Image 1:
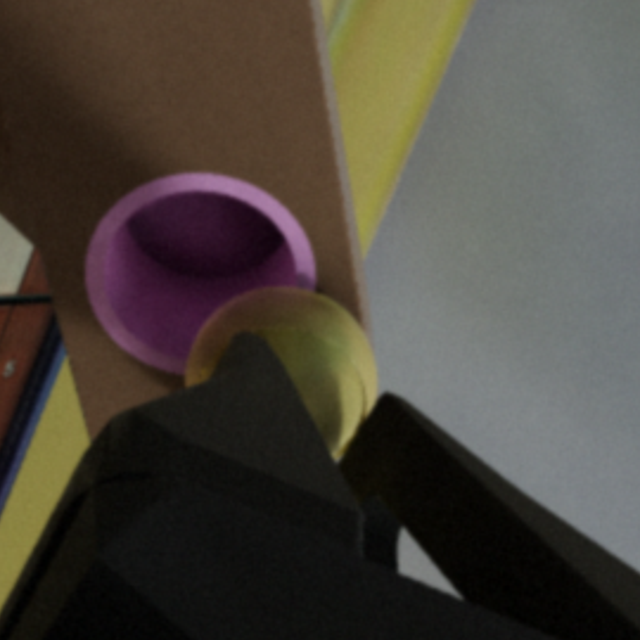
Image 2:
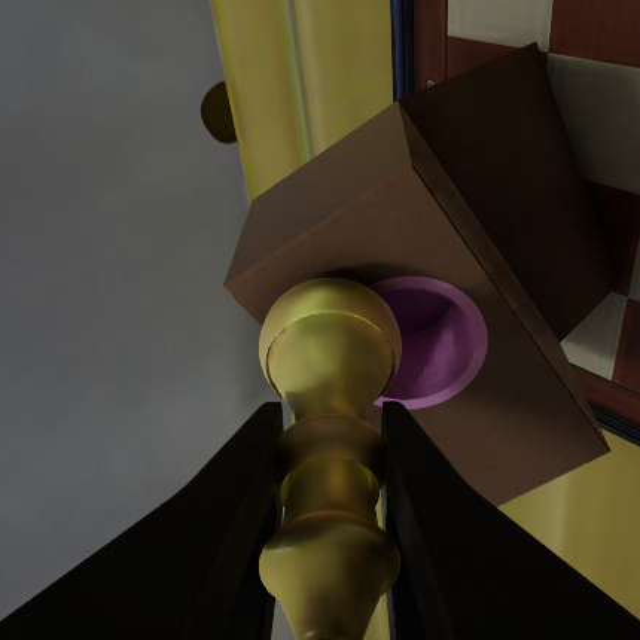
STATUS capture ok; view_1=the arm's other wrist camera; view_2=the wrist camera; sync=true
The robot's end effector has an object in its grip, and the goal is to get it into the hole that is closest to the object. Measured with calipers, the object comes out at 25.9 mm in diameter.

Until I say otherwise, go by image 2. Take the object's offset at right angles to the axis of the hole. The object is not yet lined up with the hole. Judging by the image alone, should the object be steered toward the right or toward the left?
Toward the right
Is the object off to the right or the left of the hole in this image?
The left
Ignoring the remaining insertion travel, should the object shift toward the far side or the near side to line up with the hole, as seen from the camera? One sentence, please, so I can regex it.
It should shift toward the far side.
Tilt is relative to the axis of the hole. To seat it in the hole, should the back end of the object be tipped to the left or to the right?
left
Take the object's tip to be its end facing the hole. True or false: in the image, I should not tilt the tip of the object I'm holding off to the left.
True
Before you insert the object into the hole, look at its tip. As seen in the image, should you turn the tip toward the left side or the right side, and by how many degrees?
The right side, 2 degrees
